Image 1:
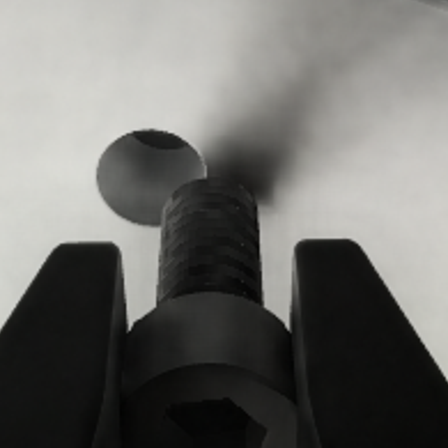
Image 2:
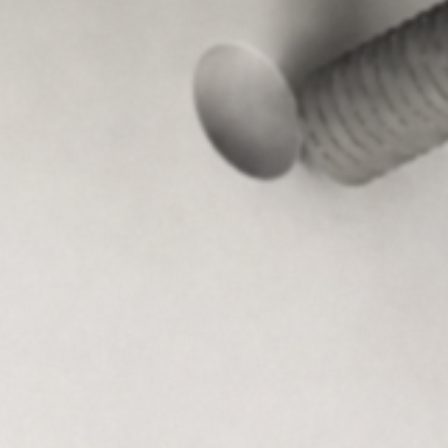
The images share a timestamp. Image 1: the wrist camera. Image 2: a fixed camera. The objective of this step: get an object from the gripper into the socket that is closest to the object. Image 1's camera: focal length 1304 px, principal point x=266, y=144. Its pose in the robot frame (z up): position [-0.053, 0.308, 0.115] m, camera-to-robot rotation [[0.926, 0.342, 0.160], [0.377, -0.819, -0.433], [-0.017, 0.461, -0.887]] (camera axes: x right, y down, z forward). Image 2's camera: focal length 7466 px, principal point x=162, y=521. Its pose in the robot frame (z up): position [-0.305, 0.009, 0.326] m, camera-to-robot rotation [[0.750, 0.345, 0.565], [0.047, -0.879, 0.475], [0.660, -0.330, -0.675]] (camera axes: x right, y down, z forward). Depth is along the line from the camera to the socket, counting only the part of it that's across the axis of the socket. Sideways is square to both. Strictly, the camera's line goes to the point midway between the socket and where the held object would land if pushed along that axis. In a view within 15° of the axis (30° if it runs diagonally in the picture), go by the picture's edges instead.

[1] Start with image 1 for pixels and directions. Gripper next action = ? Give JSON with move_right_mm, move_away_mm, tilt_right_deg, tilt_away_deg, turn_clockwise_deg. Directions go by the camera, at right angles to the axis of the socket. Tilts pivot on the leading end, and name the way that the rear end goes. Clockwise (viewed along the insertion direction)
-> {"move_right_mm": -5.2, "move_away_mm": -1.2, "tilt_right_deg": -3, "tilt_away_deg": 1, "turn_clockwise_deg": 0}

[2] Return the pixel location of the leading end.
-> x=210, y=215

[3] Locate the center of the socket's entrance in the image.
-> x=151, y=179

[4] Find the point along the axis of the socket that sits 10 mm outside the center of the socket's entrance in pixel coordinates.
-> x=139, y=242

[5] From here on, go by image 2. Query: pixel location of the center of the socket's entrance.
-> x=249, y=110

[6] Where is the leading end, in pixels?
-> x=337, y=128

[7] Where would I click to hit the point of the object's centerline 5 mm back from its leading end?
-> x=393, y=98

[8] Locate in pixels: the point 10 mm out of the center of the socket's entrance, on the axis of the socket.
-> x=356, y=50

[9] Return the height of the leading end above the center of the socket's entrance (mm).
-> 2.4 mm

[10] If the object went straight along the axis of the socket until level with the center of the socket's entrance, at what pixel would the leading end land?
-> x=311, y=142

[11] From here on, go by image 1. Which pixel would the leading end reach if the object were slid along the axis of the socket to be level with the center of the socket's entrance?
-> x=211, y=201

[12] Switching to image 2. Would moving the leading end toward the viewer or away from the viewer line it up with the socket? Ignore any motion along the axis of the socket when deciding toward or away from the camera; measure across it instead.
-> toward

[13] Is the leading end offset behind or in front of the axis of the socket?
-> behind
